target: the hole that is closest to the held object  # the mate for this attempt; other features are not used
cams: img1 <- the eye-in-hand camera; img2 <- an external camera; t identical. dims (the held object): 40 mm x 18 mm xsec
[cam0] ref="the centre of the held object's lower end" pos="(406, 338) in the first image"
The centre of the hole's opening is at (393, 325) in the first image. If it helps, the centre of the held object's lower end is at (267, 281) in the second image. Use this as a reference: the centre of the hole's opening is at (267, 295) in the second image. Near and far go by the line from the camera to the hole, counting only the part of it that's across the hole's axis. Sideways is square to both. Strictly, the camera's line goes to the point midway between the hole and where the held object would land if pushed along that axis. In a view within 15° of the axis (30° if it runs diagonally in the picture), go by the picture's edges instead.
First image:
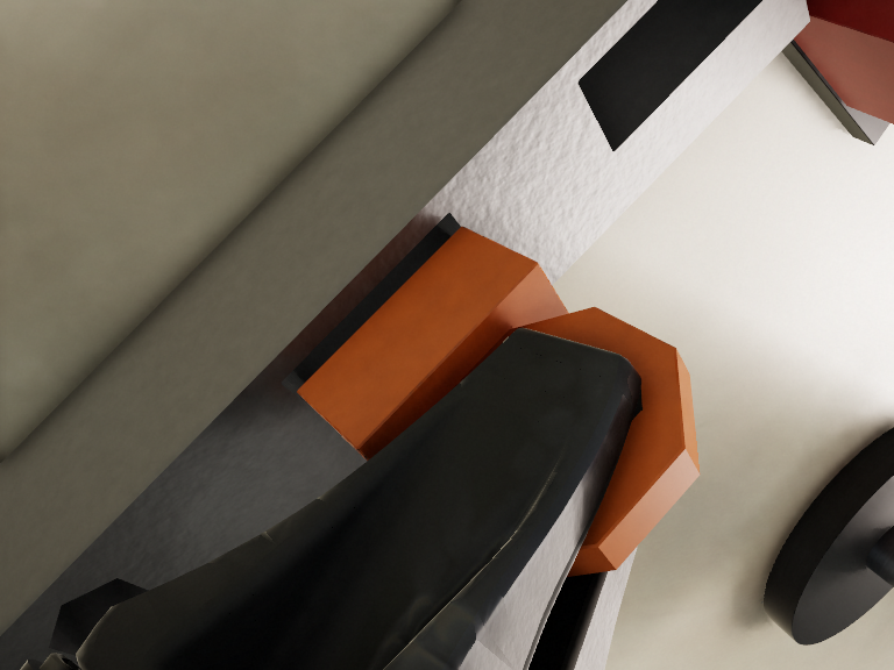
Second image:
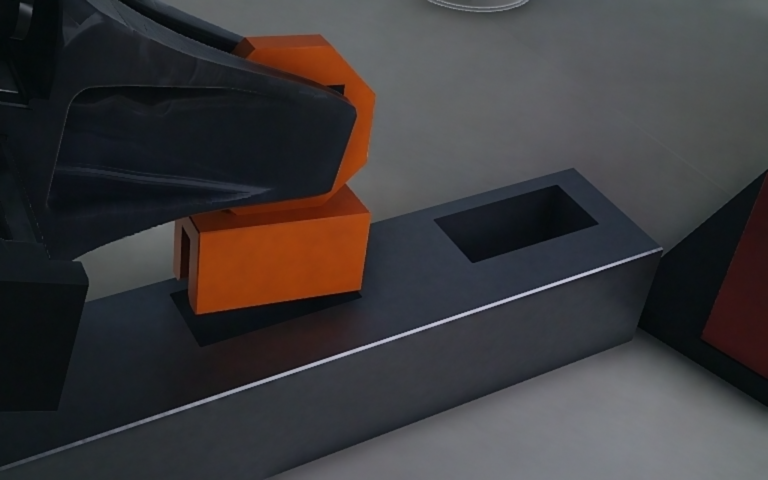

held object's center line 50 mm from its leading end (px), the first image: (602, 475)
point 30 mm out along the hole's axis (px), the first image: (490, 419)
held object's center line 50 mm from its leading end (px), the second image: (285, 82)
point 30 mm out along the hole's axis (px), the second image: (270, 194)
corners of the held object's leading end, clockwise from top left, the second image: (172, 272), (331, 250), (361, 290), (195, 315)
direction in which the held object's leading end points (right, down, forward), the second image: [-0.13, 0.85, 0.51]
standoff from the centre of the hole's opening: 4.6 mm
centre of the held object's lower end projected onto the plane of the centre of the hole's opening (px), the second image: (266, 295)
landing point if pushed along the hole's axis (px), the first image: (393, 325)

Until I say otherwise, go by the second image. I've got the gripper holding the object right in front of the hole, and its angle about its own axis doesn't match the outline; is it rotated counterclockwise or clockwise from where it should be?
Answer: It's rotated 5° clockwise from where it should be.

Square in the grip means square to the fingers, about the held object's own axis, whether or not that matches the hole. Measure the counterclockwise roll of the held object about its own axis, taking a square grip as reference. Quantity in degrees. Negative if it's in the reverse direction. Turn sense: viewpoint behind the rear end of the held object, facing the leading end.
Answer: 0

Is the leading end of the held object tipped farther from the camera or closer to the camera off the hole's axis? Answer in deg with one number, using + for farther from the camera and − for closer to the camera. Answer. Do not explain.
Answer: -9

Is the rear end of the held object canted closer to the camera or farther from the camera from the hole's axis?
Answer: farther

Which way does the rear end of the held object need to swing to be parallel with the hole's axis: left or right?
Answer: left

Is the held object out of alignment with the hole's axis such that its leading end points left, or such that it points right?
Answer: left

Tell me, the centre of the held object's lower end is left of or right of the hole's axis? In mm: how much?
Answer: 0.0 mm
